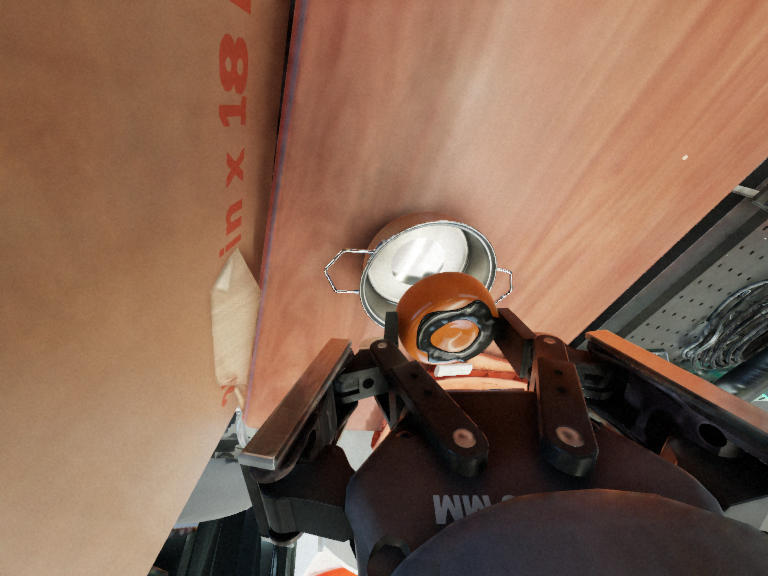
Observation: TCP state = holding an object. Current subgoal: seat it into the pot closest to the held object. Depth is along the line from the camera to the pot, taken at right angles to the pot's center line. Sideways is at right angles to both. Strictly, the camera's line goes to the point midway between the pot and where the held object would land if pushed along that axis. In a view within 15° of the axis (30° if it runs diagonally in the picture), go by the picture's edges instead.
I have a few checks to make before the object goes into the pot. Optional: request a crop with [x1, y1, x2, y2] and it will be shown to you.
[300, 180, 540, 420]
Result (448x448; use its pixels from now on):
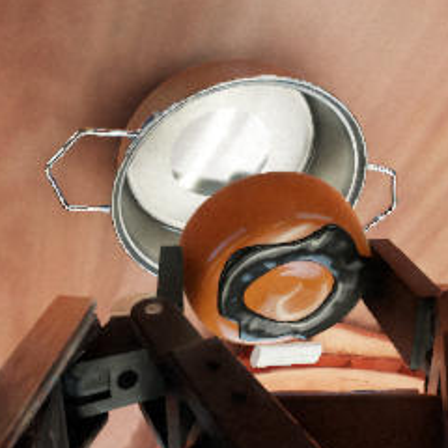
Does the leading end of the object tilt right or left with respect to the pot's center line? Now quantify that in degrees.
0.0°
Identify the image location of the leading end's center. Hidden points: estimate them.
[260, 238]
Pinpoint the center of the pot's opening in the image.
[240, 199]
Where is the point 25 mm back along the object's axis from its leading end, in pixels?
[285, 291]
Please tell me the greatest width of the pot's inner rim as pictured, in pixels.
260 px
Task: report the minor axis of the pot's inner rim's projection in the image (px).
194 px
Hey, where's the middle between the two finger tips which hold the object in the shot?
[269, 263]
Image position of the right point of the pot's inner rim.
[362, 143]
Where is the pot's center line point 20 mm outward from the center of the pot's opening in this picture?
[257, 233]
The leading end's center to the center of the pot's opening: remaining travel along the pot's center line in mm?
23 mm
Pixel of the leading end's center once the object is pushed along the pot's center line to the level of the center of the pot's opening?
[241, 198]
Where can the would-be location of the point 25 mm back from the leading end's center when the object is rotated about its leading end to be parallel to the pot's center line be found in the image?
[285, 292]
